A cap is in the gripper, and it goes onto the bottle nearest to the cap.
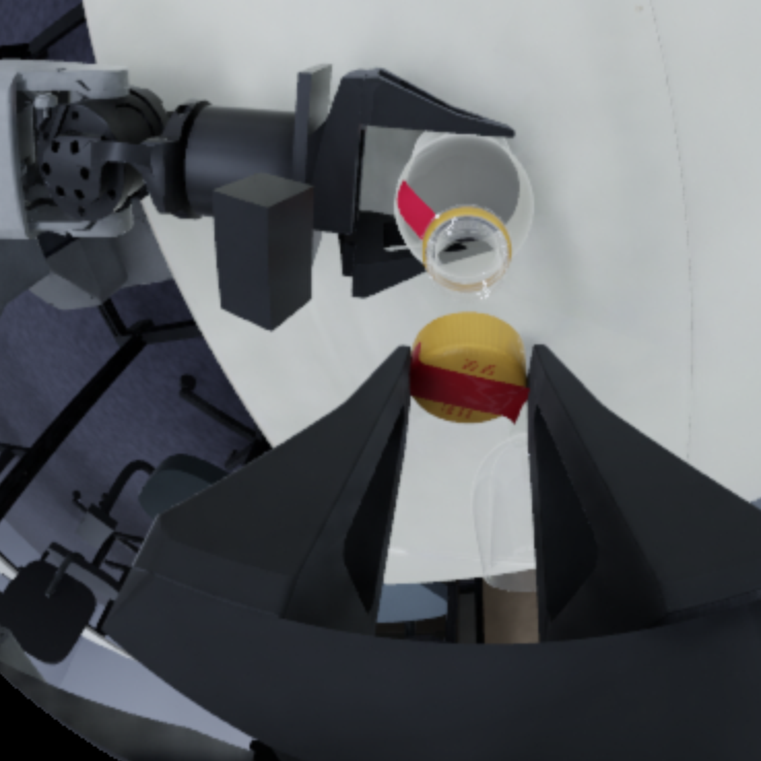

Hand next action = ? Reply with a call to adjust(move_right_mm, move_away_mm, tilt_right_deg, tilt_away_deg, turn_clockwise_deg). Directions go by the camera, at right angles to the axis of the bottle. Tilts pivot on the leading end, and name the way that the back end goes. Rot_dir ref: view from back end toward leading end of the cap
adjust(0.7, -8.4, 2, -5, 0)
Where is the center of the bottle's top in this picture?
(468, 269)
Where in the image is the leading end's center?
(468, 355)
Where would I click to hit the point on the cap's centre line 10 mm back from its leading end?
(467, 382)
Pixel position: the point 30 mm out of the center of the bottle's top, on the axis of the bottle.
(469, 322)
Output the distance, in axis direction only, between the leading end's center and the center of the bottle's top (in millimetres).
33
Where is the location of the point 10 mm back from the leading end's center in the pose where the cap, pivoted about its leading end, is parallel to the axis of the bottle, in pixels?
(468, 379)
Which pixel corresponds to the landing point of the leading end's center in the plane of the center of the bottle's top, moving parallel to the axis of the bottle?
(466, 292)
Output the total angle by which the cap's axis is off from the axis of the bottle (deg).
6
